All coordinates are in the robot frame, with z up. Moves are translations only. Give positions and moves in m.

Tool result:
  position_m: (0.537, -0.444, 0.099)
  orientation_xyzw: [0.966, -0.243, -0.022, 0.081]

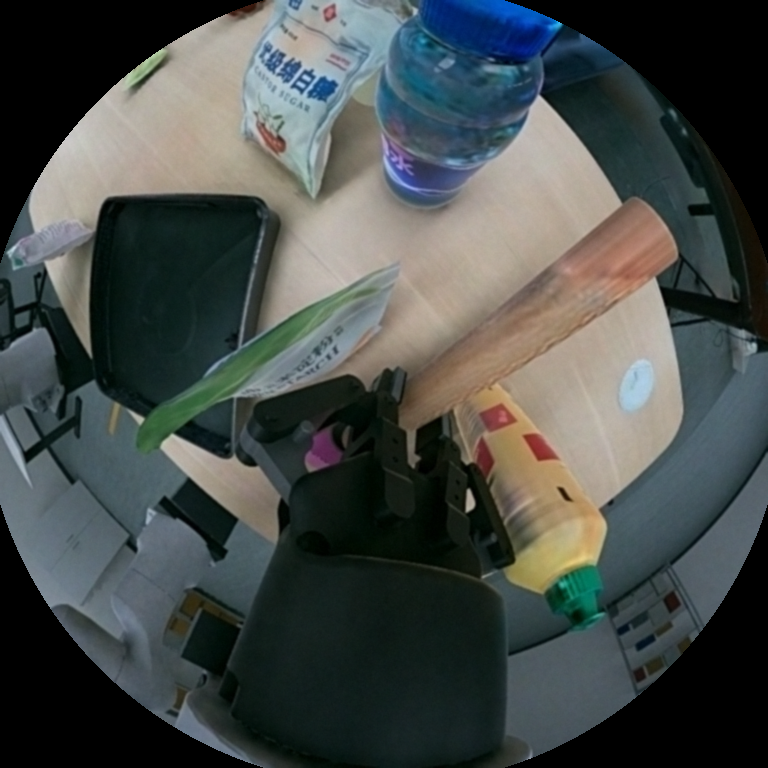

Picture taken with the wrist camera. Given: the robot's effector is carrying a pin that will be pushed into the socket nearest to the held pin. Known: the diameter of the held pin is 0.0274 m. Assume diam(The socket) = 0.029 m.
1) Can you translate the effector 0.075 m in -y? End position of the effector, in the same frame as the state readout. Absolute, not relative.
(0.537, -0.519, 0.099)
